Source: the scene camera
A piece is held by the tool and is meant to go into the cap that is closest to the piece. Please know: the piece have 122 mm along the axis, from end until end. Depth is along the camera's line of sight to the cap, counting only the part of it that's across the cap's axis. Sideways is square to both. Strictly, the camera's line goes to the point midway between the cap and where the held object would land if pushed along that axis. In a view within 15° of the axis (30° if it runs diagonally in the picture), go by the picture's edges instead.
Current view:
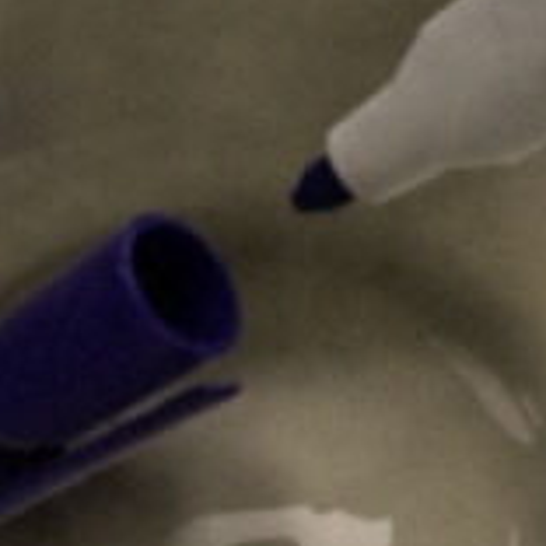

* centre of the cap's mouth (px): [185, 283]
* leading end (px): [294, 205]
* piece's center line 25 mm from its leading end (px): [532, 52]
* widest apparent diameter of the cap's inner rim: 136 px
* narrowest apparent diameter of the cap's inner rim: 81 px
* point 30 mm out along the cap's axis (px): [431, 122]
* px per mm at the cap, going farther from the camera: 6.2
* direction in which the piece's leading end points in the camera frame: [-0.74, 0.42, 0.52]
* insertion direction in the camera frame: [-0.78, 0.46, 0.43]
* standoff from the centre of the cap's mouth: 16.9 mm
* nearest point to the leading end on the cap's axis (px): [315, 198]
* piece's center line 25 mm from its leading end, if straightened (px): [539, 45]
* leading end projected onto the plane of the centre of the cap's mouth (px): [161, 293]
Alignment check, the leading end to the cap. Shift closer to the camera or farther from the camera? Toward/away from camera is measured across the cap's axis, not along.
farther
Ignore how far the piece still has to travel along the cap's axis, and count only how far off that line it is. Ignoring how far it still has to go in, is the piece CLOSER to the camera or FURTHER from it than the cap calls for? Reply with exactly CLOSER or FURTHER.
CLOSER
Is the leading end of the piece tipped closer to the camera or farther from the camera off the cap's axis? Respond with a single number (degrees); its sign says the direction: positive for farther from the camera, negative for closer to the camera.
6
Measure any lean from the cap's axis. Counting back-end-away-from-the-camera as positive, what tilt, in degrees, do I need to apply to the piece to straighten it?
6 degrees
